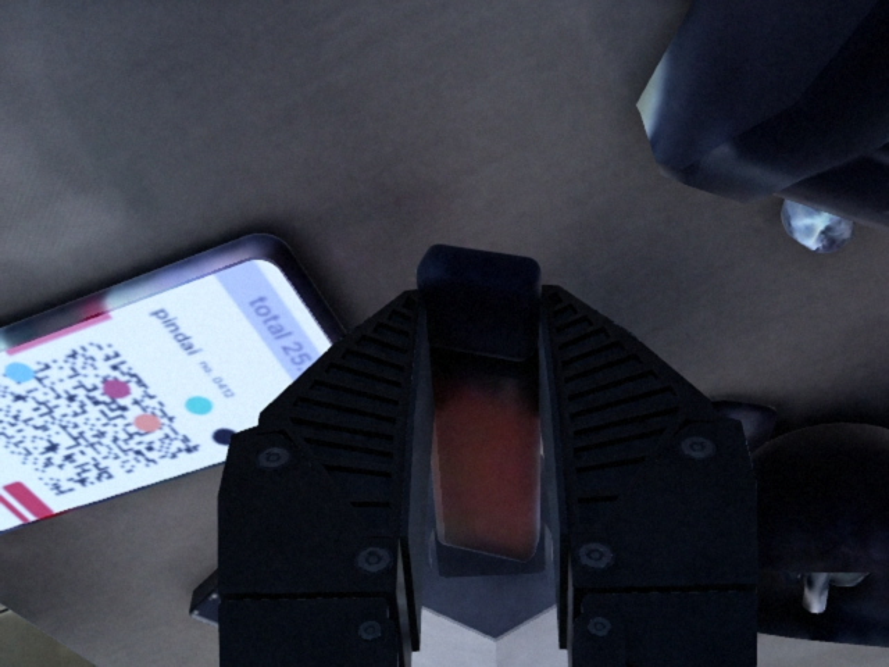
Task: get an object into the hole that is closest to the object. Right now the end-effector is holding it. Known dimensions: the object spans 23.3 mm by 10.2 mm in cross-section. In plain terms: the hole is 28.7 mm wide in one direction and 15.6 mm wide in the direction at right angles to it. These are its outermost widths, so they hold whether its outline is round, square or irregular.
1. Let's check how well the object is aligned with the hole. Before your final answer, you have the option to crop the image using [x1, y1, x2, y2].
[300, 230, 710, 640]
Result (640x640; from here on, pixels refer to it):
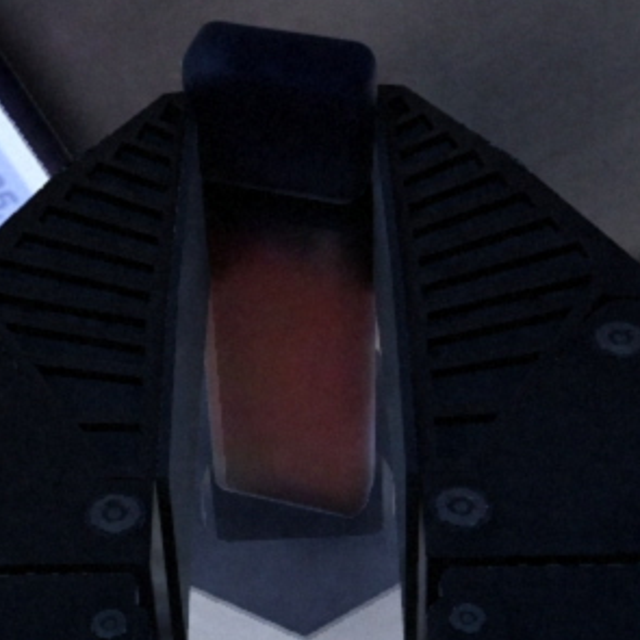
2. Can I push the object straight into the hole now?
No. Roll the object 18 degrees counterclockwise, as seen from its rear end. Then guide it straight in.
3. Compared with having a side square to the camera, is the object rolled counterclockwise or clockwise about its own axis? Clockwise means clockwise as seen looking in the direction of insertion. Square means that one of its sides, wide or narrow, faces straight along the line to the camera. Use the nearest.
clockwise
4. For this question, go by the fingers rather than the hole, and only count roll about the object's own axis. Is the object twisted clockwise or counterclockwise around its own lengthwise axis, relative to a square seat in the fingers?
clockwise
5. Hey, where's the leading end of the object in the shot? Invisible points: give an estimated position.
(293, 485)
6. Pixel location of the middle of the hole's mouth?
(297, 494)
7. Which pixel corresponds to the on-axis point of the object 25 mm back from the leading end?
(289, 373)
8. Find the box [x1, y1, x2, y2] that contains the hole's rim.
[201, 449, 395, 541]
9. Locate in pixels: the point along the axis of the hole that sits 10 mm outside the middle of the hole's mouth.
(294, 452)
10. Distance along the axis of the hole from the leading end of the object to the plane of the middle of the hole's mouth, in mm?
1.9 mm
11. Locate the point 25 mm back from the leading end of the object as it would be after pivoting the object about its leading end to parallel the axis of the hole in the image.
(286, 374)
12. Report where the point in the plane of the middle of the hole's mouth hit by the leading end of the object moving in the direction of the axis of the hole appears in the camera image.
(294, 493)
